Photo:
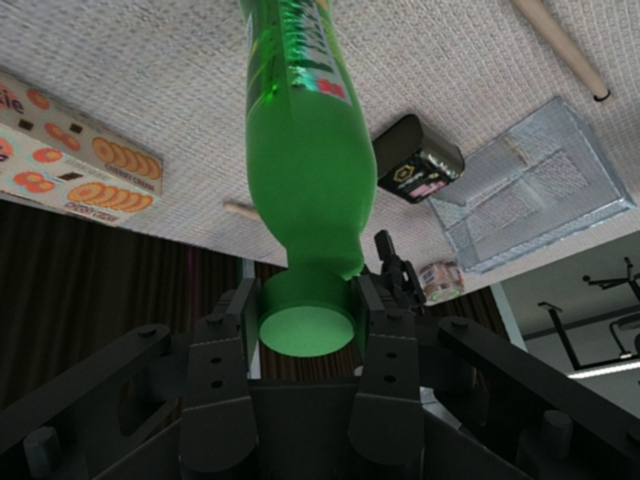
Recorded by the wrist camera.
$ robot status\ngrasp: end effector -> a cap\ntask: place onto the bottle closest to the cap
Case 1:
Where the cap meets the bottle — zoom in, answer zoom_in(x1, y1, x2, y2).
zoom_in(230, 180, 460, 410)
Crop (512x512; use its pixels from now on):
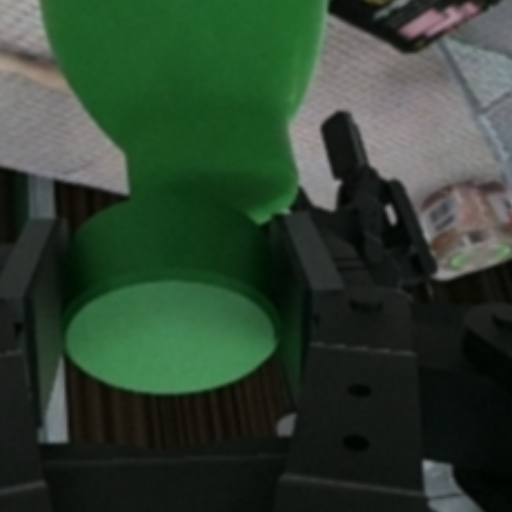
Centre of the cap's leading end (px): (169, 263)
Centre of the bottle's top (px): (216, 204)
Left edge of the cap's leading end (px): (67, 270)
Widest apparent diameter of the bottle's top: 167 px
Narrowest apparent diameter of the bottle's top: 66 px
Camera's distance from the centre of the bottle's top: 16.3 cm
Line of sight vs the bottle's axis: 67 deg
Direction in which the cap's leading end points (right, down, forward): [-0.03, -0.70, 0.72]
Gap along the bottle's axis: 10.0 mm
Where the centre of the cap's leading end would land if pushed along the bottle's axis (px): (164, 215)
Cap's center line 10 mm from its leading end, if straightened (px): (176, 313)

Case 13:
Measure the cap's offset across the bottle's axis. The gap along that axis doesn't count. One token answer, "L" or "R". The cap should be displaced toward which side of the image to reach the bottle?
R

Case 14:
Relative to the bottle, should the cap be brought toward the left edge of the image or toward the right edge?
It should be brought toward the right edge.

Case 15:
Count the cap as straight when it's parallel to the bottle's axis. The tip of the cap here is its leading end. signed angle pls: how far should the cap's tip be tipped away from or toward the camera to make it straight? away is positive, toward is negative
-17°

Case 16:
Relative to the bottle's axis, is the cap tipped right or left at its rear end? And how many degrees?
5 deg left

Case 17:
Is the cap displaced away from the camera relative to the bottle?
Yes

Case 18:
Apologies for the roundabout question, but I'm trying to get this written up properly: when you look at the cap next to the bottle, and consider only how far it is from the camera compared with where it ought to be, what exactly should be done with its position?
Move it closer to the camera
